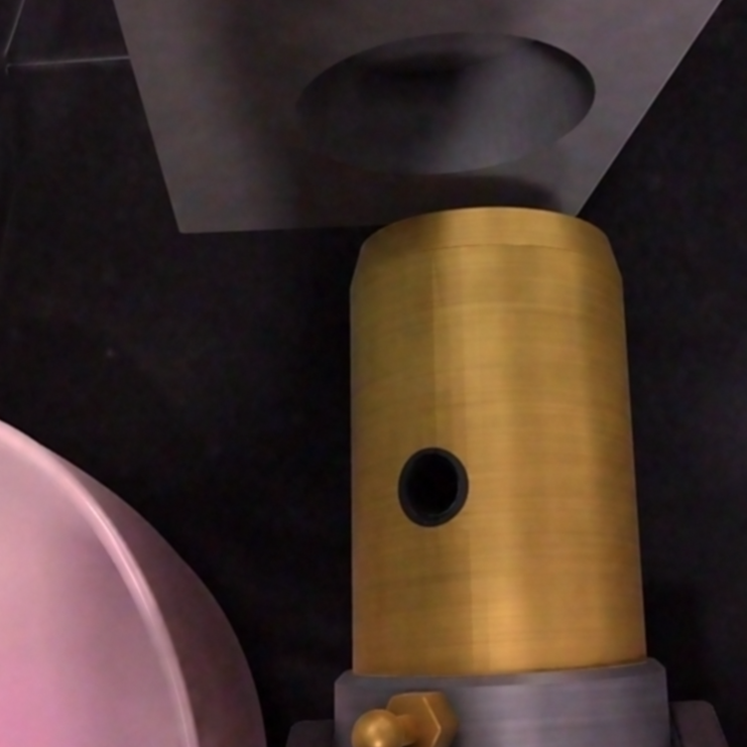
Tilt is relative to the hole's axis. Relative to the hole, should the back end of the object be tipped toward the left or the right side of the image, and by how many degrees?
Toward the right side, 4 degrees

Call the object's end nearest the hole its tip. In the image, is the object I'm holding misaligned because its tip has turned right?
Yes

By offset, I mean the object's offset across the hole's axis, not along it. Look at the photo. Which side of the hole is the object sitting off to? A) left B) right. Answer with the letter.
B

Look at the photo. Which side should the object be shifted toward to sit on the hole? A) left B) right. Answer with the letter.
A

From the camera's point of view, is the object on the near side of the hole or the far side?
The far side.

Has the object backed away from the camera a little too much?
Yes
